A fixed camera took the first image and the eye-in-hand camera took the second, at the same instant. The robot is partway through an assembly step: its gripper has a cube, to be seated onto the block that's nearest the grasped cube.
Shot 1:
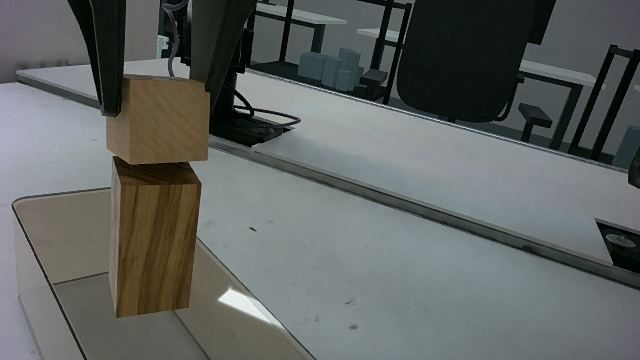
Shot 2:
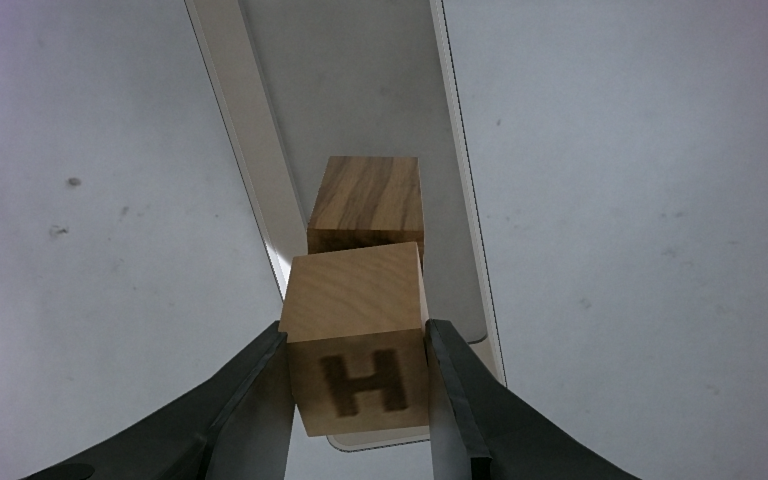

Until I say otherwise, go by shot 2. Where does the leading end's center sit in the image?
(364, 295)

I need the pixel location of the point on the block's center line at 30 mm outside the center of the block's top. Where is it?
(359, 350)

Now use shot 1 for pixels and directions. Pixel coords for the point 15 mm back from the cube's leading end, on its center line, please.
(157, 116)

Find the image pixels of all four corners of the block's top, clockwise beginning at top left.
(111, 155), (185, 155), (202, 184), (120, 185)

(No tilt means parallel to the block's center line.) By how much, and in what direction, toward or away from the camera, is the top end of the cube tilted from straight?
10° away from the camera

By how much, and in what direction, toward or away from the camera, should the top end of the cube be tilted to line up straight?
10° toward the camera

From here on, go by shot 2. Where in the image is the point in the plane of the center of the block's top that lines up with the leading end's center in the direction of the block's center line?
(366, 284)

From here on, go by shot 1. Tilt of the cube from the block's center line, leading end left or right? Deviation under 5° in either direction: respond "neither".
neither

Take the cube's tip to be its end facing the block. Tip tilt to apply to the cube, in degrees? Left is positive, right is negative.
+3°

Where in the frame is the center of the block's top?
(156, 169)

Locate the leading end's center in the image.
(156, 154)

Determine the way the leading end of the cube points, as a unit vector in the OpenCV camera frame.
[-0.09, 0.97, 0.23]

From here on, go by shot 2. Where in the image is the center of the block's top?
(365, 281)

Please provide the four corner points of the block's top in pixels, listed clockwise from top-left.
(305, 228), (425, 230), (421, 331), (310, 329)

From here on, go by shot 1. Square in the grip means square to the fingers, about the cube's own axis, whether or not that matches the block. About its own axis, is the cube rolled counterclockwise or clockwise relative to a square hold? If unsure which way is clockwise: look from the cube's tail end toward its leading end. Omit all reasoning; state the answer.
counterclockwise

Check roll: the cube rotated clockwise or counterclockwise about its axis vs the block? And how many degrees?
9° counterclockwise

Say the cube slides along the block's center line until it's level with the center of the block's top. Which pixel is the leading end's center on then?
(155, 168)

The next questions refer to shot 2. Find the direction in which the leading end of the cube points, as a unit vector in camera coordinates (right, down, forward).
[0.01, -0.58, 0.82]

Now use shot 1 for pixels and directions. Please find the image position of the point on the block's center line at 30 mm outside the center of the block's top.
(161, 94)

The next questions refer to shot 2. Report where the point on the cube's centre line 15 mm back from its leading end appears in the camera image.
(362, 338)
